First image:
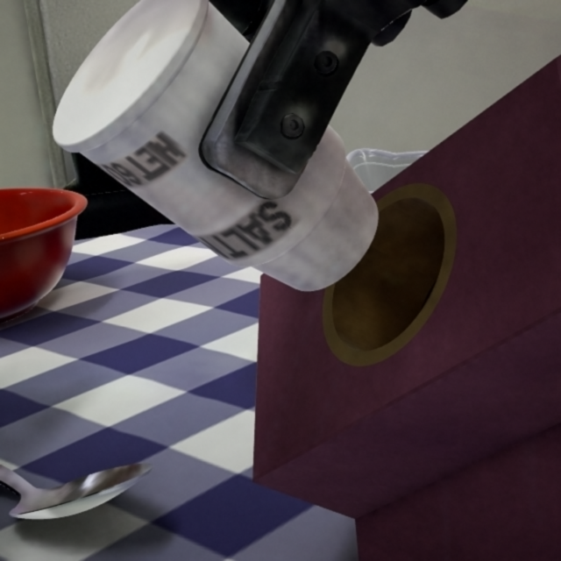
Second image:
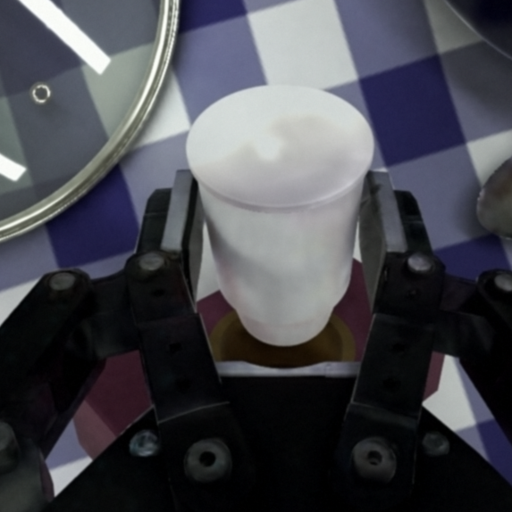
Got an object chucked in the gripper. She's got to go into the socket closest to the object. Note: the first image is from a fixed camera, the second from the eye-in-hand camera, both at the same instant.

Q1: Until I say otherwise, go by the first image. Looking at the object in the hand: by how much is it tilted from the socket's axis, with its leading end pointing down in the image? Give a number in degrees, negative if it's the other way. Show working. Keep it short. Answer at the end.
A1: Leading end at (336, 246)
50 mm back along its center line: (191, 119)
If it were straight, that would be at (165, 158)
The difference has a component of 47.2 px up in the image
At about 4.52 px/mm, that's 47.2 / 4.52 = 10.4 mm
Its back end leans asin(10.4 / 50) = 12° that way, so its leading end points down in the image
=> 12
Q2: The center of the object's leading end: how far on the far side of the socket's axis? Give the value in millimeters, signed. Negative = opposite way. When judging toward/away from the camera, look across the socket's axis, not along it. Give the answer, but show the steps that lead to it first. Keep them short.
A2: The first image: leading end at (336, 246), socket at (385, 273)
The second image: leading end at (284, 311), socket at (281, 345)
Let g be the gap along the axis, d the offset away from the first image's camera, and s the offset downward in the first image
s ≈ -0.5 mm
In the first image it looks 13.6 mm out along the axis: 0.83 g + 0.56 d = 13.6
In the second image it looks 1.0 mm across the axis (right is positive): 1.0 d + 0.06 s = 1.0
Solving: g = 15.7 mm, d = 1.0 mm
=> 1.0
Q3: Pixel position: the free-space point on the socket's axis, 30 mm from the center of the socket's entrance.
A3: (291, 225)
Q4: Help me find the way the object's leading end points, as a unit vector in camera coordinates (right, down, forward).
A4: [0.67, 0.55, 0.51]
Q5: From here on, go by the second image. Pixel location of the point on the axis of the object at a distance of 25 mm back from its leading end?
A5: (283, 260)
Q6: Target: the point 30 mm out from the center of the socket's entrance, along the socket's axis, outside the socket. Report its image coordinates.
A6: (282, 275)
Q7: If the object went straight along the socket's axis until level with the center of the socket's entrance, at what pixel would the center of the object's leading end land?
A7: (284, 347)
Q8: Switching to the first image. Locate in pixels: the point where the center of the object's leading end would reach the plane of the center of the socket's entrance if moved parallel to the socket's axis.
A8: (384, 270)
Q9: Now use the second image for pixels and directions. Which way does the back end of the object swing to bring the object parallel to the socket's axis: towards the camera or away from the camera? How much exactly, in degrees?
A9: 12° away
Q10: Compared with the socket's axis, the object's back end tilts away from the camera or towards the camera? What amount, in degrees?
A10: 12° towards
